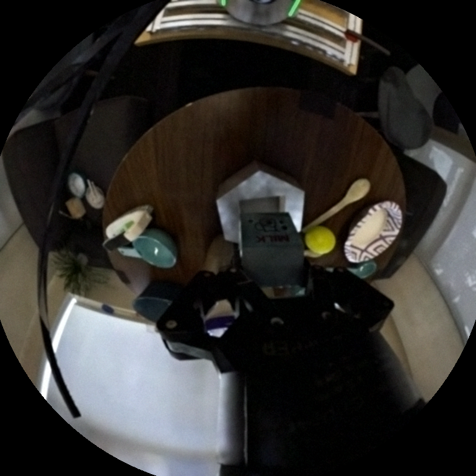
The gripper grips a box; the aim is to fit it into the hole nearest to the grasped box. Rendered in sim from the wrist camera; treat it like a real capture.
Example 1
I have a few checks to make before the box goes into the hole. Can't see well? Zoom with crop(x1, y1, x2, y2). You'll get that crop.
crop(180, 140, 320, 280)
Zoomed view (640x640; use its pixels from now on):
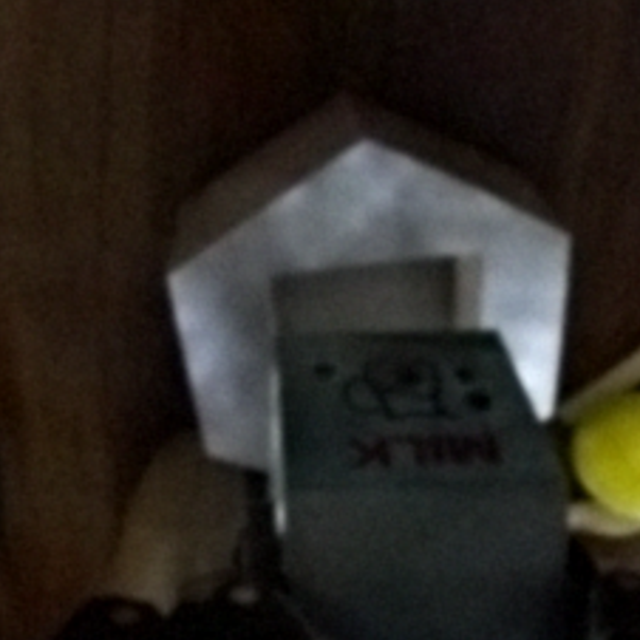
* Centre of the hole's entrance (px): (379, 351)
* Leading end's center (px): (378, 413)
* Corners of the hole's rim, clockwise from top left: (262, 275), (483, 252), (476, 418), (286, 440)
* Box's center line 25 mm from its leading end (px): (393, 483)
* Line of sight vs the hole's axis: 35.3 degrees
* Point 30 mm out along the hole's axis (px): (396, 419)
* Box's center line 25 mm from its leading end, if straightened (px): (393, 484)
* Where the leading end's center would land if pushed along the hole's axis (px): (361, 341)
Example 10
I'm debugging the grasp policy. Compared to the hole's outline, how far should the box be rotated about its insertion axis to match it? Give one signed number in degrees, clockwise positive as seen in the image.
-7.2°
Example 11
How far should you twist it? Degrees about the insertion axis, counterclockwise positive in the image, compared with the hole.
+7.2
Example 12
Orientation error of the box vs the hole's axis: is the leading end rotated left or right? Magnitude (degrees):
0.1 degrees right
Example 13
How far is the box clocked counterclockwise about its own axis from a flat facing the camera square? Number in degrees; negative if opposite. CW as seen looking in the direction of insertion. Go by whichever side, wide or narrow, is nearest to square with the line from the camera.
-14.9
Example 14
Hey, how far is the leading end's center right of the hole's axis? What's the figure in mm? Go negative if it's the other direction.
-4.1
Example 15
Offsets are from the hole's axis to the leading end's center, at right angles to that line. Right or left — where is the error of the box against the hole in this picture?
Left
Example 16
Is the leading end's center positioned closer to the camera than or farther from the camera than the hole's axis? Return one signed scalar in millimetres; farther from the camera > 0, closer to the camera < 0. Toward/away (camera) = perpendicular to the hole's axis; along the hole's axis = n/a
-4.8
